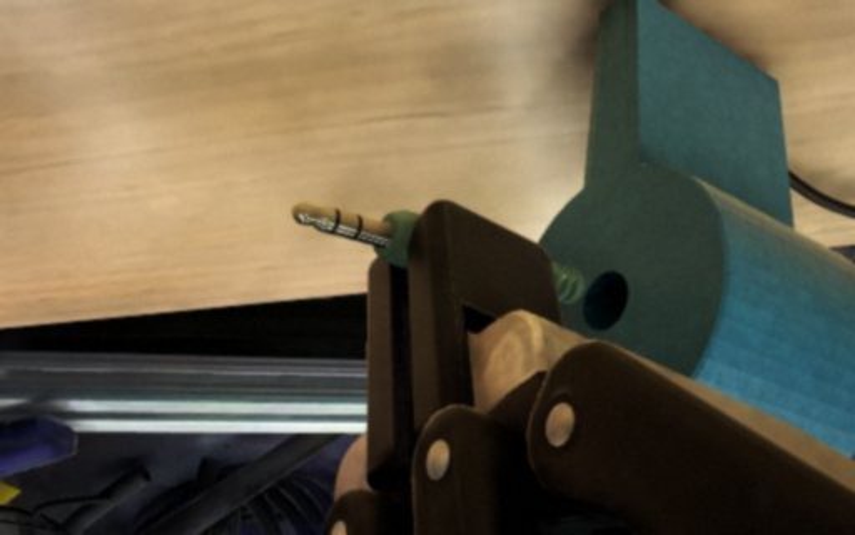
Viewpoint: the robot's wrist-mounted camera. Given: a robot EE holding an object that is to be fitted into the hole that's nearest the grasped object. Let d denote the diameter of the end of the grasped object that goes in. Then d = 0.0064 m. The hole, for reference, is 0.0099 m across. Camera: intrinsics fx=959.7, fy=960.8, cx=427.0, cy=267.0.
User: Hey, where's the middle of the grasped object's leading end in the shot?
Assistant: (571, 286)

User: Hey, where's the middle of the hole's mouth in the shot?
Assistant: (605, 300)

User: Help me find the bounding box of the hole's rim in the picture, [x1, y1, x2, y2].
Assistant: [582, 271, 628, 330]

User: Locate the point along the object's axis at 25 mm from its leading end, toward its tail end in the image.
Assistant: (449, 253)

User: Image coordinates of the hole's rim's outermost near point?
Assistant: (625, 308)

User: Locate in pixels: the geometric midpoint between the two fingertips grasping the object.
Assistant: (455, 250)

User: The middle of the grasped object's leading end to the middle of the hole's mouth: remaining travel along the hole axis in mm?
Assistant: 5 mm

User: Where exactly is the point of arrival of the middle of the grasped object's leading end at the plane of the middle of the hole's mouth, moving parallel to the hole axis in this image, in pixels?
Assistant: (594, 295)

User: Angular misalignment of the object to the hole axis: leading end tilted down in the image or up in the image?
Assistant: Up

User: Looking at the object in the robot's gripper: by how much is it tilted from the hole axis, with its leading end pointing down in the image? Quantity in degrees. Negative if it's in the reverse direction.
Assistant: -4.8

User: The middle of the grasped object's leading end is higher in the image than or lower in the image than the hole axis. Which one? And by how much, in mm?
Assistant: 0 mm

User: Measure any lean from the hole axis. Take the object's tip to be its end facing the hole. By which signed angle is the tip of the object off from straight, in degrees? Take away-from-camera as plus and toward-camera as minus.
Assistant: +4.9°

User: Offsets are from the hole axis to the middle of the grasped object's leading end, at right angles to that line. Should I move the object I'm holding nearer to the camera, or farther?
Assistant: I should move it nearer.

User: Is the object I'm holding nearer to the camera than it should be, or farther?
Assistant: It's farther than it should be.
